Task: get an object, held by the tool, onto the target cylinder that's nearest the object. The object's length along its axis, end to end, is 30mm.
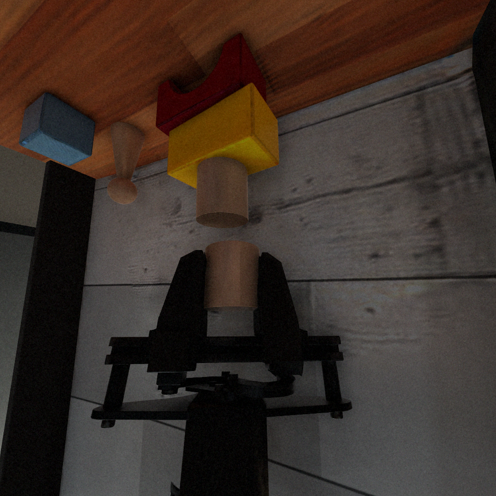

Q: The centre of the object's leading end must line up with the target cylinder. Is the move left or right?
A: left
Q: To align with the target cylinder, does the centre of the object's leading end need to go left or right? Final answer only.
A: left
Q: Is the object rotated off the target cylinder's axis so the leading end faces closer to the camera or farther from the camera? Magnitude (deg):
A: farther, 10°
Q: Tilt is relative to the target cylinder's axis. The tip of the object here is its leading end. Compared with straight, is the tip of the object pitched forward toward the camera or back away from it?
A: The tip is pitched back away from the camera.
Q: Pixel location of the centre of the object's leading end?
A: [232, 250]
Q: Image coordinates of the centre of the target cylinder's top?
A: [222, 221]
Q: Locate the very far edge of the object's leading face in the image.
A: [232, 258]
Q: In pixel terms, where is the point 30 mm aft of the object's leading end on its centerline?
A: [231, 308]
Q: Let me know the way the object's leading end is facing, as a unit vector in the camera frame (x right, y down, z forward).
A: [-0.02, -0.94, 0.33]
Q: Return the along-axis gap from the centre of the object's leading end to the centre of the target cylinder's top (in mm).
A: 16.7 mm
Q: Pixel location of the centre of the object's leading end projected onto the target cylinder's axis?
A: [222, 251]
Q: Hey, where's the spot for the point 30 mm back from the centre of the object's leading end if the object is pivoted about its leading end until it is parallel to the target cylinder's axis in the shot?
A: [232, 308]
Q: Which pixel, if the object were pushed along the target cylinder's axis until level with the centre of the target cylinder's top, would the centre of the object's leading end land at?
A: [232, 220]
